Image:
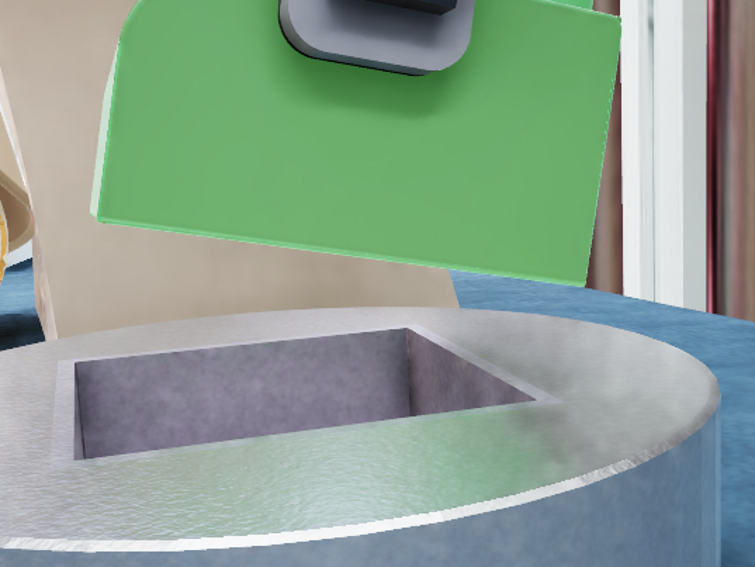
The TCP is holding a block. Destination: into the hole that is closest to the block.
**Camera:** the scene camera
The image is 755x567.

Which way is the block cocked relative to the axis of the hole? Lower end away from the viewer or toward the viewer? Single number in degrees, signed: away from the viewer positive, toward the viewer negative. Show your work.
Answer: If it were straight, the block would be seen about 84° from end-on
It's seen about 89° from end-on
Its back end leans 89 - 84 = 5° away from the viewer, so its lower end points toward the viewer
Answer: -5
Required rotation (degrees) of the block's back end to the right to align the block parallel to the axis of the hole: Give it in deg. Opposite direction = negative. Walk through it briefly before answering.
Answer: Lower end at (307, 246)
20 mm back along its center line: (325, 114)
If it were straight, that would be at (299, 112)
The difference has a component of 26.1 px to the right
At about 6.73 px/mm, that's 26.1 / 6.73 = 3.9 mm
Its back end leans asin(3.9 / 20) = 11° that way, so its lower end points to the left
Answer: -11
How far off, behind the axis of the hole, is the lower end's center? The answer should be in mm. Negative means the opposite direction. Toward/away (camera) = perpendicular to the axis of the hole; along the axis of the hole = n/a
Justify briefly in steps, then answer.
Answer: Lower end at (307, 246), hole at (278, 378)
Gap along the axis ≈ 22.4 mm
Pushed straight in, it lands at (316, 391)
Its miss has a component of 15.1 px toward the viewer
Scale that way ≈ 1.47 px/mm
Offset = 15.1 / 1.47 = 10.3 mm
Answer: -10.3
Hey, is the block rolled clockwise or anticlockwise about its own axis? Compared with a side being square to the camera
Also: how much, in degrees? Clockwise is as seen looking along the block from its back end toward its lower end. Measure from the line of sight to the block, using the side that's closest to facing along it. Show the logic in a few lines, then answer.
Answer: Across its lower end, its midline runs from (92, 217) to (497, 272)
Square to the camera, that would run from (96, 217) to (509, 274)
So it's rolled about 12° anticlockwise
Answer: 12° anticlockwise
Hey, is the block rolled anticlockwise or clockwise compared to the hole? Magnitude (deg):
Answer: 0°
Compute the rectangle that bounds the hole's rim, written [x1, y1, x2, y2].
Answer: [73, 327, 538, 460]
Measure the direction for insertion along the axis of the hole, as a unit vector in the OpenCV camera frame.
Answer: [0.04, 0.99, 0.16]
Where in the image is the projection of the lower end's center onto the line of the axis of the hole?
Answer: (269, 242)
